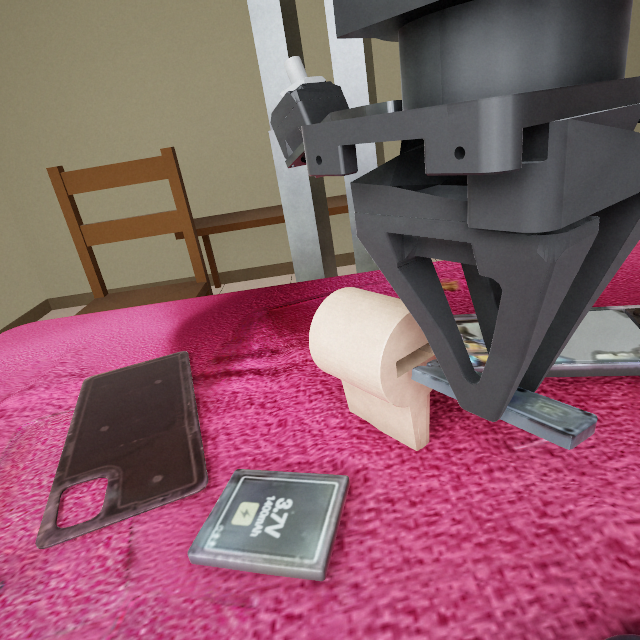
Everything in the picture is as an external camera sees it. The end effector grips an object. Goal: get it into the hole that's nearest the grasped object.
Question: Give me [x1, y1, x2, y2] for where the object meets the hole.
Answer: [320, 230, 620, 530]
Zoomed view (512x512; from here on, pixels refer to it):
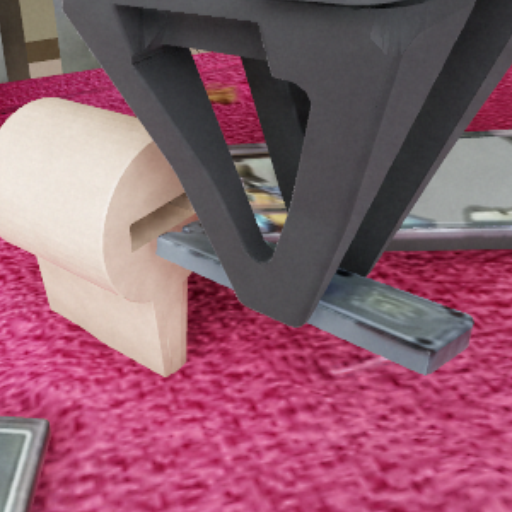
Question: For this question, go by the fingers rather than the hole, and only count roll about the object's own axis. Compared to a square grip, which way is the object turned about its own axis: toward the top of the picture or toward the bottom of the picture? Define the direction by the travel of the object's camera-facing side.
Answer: up
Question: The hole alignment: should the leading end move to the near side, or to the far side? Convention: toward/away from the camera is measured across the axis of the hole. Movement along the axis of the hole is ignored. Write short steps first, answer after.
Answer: Leading end at [177, 233], hole at [165, 218]
Gap along the axis ≈ 4.1 mm
Pushed straight in, it lands at [165, 229]
Its miss has a component of 3.5 px to the far side
Scale that way ≈ 2.4 px/mm
Offset = 3.5 / 2.4 = 1.5 mm
Answer: near side
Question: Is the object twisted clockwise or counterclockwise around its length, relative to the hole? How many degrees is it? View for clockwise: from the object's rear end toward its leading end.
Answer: clockwise, 13°
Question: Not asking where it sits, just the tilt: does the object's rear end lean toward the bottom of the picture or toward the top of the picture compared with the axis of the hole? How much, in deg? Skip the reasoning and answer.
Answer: down, 1°
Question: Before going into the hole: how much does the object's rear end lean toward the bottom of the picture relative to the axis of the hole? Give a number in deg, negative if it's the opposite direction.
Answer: +1
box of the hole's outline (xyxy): [130, 188, 197, 252]
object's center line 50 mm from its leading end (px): [373, 312]
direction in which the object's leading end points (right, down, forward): [-0.62, -0.24, 0.75]
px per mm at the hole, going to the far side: 2.4
